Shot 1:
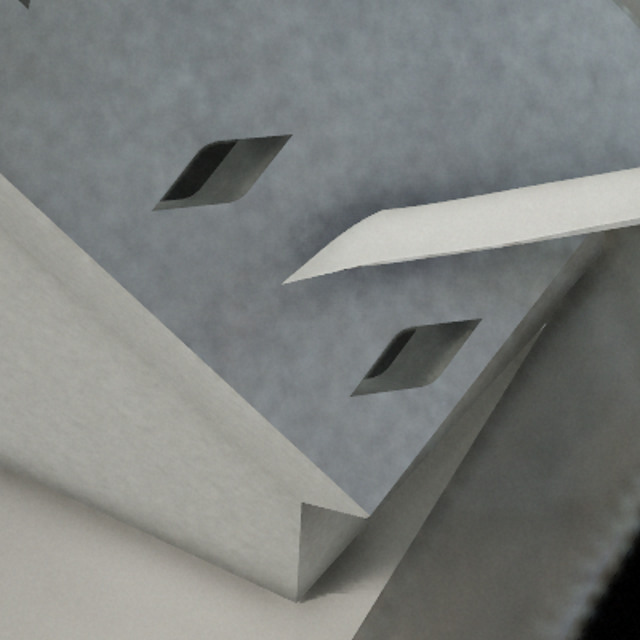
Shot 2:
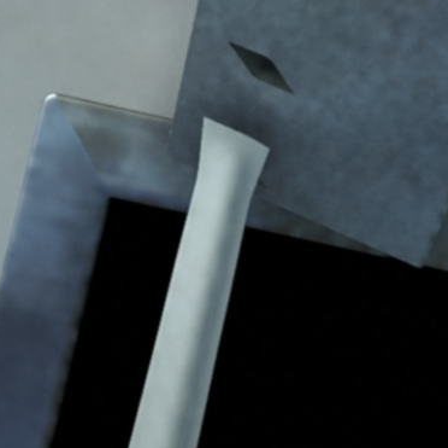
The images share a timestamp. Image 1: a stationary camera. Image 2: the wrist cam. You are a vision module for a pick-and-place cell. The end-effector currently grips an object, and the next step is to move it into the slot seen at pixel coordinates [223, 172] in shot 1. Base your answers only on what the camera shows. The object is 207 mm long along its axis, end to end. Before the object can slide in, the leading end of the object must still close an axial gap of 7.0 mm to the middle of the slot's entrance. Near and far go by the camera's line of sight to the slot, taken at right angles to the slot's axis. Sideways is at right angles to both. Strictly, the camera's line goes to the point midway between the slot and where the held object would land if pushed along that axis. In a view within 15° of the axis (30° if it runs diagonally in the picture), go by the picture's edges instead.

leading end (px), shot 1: (332, 244)
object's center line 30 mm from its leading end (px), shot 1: (546, 207)
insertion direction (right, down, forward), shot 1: [-0.51, 0.04, 0.86]
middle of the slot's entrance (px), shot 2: (261, 68)
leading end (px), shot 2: (237, 132)
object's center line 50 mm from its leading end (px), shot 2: (178, 387)
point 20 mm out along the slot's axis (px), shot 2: (215, 144)
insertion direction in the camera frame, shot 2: [0.35, -0.60, 0.72]
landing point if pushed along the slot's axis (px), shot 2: (253, 106)
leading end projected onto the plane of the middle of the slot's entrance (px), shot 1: (299, 241)

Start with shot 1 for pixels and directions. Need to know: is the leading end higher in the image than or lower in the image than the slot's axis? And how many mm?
lower, 5.5 mm

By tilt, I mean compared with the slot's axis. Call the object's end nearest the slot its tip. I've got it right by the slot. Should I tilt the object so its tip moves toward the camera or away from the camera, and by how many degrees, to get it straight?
Tip away from the camera, 11°

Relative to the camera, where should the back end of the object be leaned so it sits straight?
Toward the camera

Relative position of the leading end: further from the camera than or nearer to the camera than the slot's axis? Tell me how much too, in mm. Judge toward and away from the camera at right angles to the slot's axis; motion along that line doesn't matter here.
further, 7.9 mm

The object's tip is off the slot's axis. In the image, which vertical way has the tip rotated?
Down

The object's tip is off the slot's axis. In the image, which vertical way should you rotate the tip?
Up
